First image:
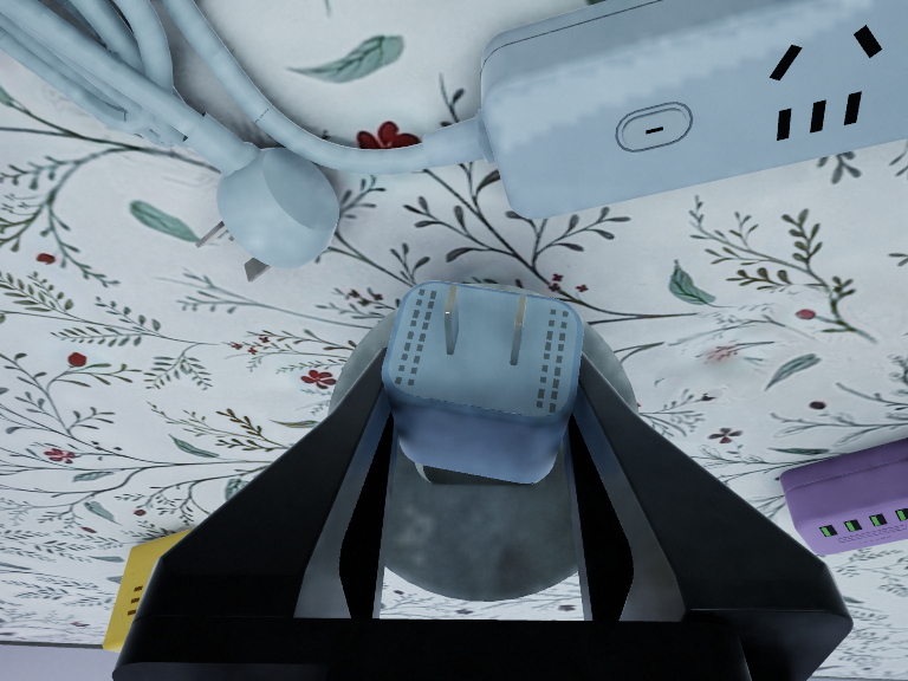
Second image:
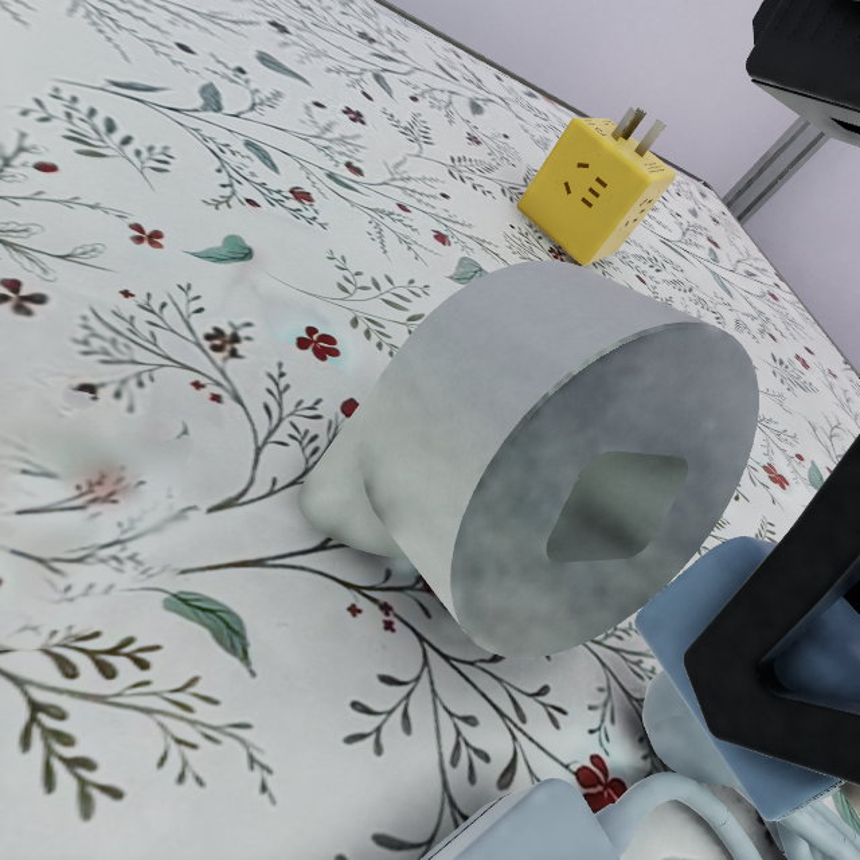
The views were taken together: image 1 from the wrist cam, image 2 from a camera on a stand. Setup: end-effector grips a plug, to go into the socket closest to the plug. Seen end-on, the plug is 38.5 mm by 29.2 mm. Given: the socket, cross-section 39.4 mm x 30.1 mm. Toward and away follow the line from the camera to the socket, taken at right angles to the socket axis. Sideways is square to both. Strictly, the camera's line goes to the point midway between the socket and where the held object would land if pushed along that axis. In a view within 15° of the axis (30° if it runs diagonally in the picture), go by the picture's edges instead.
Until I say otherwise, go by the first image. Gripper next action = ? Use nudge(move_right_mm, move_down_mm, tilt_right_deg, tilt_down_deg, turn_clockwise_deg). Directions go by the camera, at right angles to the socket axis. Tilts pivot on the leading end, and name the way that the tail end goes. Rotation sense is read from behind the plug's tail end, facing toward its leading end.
nudge(0.4, -0.2, -1, 14, -10)
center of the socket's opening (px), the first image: (482, 432)
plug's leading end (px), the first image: (481, 420)
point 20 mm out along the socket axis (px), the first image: (482, 423)
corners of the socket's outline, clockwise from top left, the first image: (416, 381), (548, 382), (551, 486), (413, 484)
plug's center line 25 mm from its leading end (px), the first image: (482, 377)
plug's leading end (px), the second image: (715, 583)
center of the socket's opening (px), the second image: (620, 509)
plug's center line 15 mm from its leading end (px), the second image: (766, 646)
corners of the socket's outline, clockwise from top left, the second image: (591, 448), (697, 458), (643, 557), (536, 563)
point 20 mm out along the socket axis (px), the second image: (685, 561)
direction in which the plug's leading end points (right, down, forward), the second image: [-0.38, -0.68, 0.63]
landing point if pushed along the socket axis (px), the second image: (621, 508)
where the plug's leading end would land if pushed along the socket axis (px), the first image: (480, 433)
